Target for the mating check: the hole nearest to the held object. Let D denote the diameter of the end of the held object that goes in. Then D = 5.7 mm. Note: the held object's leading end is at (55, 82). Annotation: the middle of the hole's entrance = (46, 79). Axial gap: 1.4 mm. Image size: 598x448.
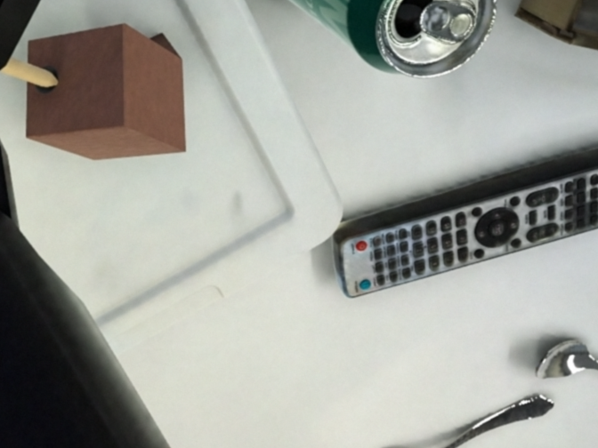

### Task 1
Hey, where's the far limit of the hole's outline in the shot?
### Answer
(36, 75)
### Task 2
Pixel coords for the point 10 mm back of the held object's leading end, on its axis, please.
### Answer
(36, 75)
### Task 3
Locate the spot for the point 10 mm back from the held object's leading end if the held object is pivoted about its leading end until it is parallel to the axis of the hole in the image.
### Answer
(40, 75)
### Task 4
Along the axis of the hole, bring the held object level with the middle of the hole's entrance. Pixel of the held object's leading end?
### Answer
(57, 83)
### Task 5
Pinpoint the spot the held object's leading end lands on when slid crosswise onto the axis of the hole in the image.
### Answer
(44, 78)
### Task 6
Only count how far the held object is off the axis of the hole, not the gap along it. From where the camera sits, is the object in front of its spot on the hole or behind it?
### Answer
in front
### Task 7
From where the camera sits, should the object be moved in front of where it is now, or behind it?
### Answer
behind
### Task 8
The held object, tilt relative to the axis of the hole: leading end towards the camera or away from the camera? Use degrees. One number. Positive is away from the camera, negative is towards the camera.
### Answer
-9
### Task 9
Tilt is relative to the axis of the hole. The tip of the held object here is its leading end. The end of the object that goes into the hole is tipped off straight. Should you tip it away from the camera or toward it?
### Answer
away
